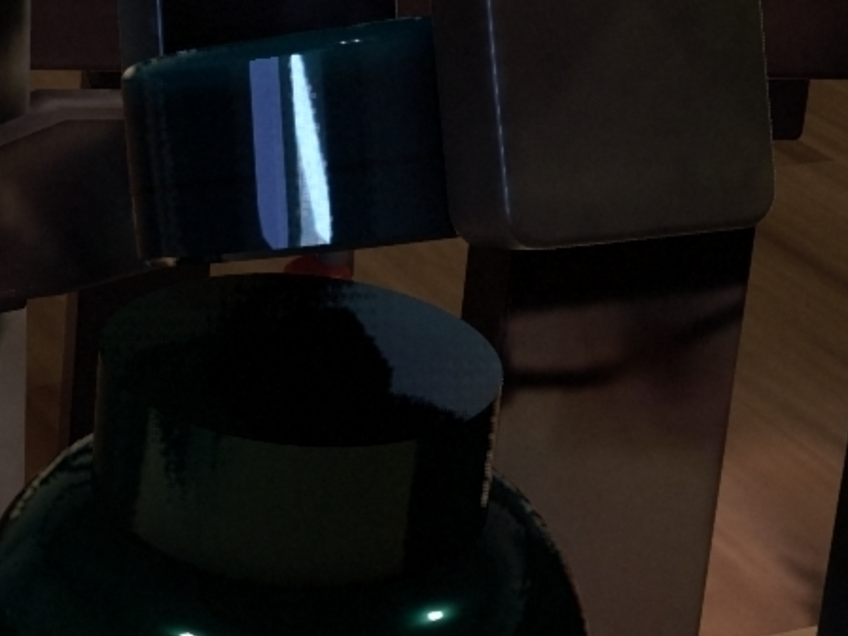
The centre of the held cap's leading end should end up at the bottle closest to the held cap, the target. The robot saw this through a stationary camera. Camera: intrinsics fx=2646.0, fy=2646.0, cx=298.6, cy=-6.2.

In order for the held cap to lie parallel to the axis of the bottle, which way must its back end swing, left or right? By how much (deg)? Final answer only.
12° right

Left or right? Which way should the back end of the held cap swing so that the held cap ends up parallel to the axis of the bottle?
Right

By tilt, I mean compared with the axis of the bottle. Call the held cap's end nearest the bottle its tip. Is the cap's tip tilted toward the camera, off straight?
Yes.

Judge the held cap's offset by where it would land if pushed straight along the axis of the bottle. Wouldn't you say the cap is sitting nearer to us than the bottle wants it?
Yes

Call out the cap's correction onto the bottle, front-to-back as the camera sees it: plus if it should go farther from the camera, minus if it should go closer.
+8.2 mm
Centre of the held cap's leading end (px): (419, 231)
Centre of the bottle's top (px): (301, 353)
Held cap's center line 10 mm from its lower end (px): (402, 90)
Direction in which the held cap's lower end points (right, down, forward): [0.12, 0.99, -0.06]
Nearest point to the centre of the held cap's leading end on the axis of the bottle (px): (316, 179)
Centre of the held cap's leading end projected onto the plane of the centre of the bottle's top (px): (401, 411)
